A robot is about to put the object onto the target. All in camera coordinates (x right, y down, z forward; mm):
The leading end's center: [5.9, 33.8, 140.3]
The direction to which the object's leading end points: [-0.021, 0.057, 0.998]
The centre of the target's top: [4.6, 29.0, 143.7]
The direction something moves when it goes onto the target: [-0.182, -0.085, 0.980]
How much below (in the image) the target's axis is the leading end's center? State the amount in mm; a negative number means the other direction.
4.5
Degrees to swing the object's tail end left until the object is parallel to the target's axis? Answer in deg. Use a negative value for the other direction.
-9
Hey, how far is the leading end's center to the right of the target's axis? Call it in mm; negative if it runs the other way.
0.6
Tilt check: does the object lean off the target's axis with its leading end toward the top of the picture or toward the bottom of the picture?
down
